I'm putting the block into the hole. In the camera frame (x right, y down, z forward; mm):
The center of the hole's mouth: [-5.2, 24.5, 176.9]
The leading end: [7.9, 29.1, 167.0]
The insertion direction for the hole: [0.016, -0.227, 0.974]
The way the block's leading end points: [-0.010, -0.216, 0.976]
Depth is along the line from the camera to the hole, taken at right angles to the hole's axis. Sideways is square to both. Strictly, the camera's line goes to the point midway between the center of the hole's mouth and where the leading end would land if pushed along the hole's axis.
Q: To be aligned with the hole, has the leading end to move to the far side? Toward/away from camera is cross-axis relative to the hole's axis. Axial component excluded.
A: No

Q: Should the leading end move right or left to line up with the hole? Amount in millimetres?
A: 13.3 mm left

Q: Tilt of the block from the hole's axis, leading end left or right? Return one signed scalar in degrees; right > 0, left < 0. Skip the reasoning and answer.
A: -1.5

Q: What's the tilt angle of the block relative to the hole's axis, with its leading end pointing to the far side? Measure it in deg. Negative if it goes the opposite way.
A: 0.6
